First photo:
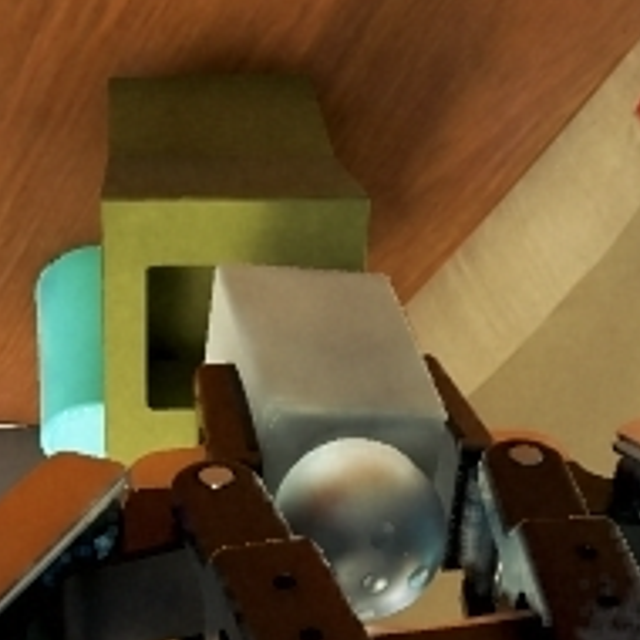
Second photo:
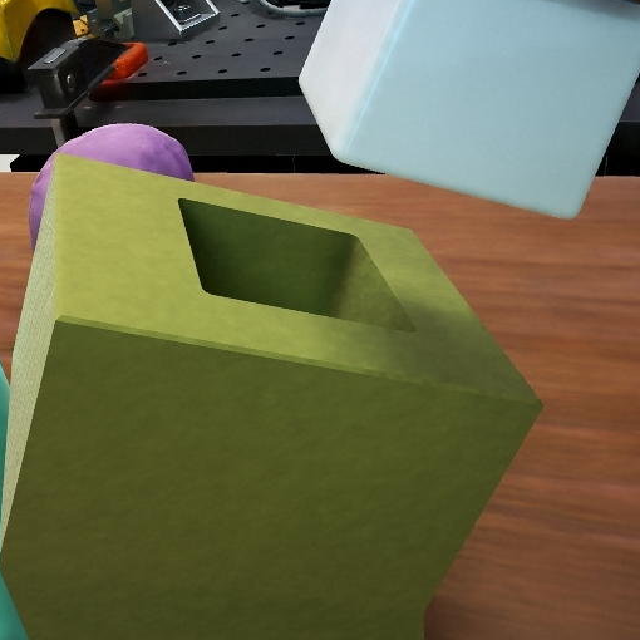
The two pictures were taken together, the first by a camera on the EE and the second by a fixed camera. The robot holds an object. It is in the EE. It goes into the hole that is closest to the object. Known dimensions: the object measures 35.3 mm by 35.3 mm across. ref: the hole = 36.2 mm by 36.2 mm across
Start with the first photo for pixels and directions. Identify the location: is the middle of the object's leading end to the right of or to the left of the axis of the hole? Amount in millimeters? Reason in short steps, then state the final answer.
Leading end at (292, 348), hole at (223, 339)
Gap along the axis ≈ 27.2 mm
Pushed straight in, it lands at (276, 302)
Its miss has a component of 59.9 px to the right
Scale that way ≈ 4.33 px/mm
Offset = 59.9 / 4.33 = 13.8 mm
Final answer: right, 13.8 mm
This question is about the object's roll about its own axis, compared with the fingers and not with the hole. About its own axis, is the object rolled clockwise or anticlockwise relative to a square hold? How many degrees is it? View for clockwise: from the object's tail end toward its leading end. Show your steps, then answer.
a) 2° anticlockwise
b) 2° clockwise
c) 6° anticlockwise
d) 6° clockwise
Across its leading end, its midline runs from (206, 343) to (375, 353)
Square in the fingers, that would run from (205, 351) to (376, 345)
So it's rolled about 6° clockwise
Final answer: d
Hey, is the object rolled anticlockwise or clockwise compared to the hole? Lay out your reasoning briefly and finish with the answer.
Across its leading end, its midline runs from (206, 343) to (375, 353)
Matched to the hole, that would run from (205, 350) to (375, 346)
So it's rolled about 5° clockwise
Final answer: clockwise
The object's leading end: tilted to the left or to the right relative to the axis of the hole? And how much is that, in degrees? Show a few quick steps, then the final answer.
Leading end at (292, 348)
50 mm back along its center line: (337, 473)
If it were straight, that would be at (332, 472)
The difference has a component of 3.9 px to the right
At about 6.34 px/mm, that's 3.9 / 6.34 = 0.6 mm
Its tail end leans asin(0.6 / 50) = 1° that way, so its leading end points to the left
Final answer: left, 1°
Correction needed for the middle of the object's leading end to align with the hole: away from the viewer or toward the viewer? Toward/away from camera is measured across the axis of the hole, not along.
away
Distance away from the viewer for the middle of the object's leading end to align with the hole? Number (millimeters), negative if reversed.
5.6
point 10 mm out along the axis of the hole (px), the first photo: (226, 356)
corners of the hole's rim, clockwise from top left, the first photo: (145, 265), (304, 264), (296, 408), (146, 409)
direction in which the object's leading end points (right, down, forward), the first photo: [0.03, -0.29, 0.96]
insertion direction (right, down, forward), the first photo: [0.05, -0.28, 0.96]
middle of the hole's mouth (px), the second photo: (289, 260)
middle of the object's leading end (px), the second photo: (423, 148)
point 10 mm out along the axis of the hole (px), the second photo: (309, 207)
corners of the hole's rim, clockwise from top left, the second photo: (176, 196), (356, 235), (419, 334), (203, 293)
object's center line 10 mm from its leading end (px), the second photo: (451, 82)
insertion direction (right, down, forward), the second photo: [-0.26, 0.83, 0.50]
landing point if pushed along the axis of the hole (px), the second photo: (357, 304)
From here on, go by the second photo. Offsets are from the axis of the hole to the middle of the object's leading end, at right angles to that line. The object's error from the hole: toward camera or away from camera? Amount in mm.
Toward camera, 7.3 mm.
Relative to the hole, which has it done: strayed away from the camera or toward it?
toward
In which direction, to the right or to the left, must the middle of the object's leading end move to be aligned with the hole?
left
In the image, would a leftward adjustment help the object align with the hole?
Yes
